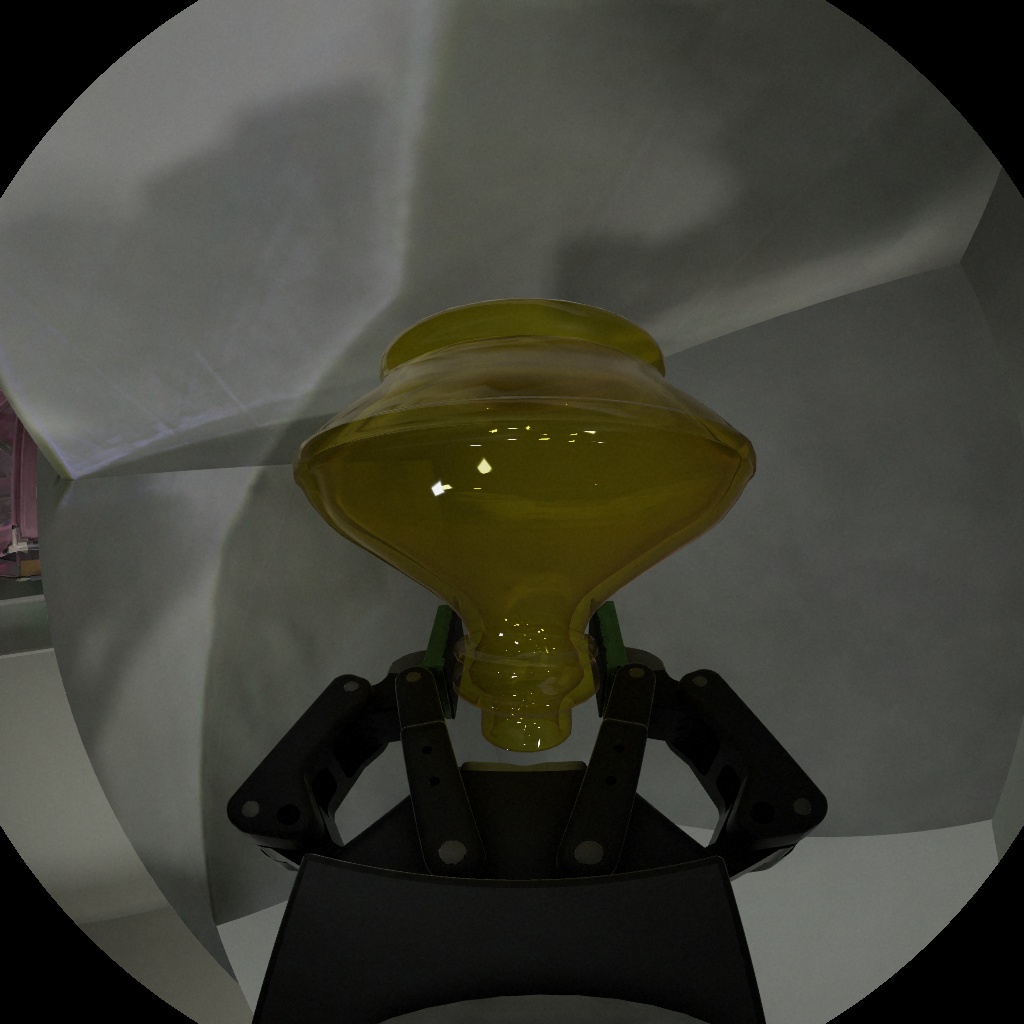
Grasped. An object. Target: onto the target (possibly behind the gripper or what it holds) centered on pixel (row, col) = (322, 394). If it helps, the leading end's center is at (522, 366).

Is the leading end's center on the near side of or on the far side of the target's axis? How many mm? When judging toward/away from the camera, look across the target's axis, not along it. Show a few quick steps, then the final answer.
Leading end at (522, 366), target at (394, 322)
Gap along the axis ≈ 20.2 mm
Pushed straight on, it lands at (510, 319)
Its miss has a component of 20.4 px to the far side
Scale that way ≈ 1.43 px/mm
Offset = 20.4 / 1.43 = 14.3 mm
Answer: 14.3 mm to the far side
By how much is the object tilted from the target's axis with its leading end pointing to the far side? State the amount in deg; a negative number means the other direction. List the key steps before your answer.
If it were straight, the object would be seen about 67° from end-on
It's seen about 68° from end-on
Its rear end leans 68 - 67 = 1° to the far side, so its leading end points to the near side
Answer: -1
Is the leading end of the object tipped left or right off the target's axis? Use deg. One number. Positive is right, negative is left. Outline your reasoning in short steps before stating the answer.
Leading end at (522, 366)
50 mm back along its center line: (525, 508)
If it were straight, that would be at (554, 504)
The difference has a component of 28.9 px left
At about 2.99 px/mm, that's 28.9 / 2.99 = 9.7 mm
Its rear end leans asin(9.7 / 50) = 11° that way, so its leading end points right
Answer: 11
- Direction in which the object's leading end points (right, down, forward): [-0.01, -1.00, 0.04]
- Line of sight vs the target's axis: 58°
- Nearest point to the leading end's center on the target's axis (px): (401, 374)
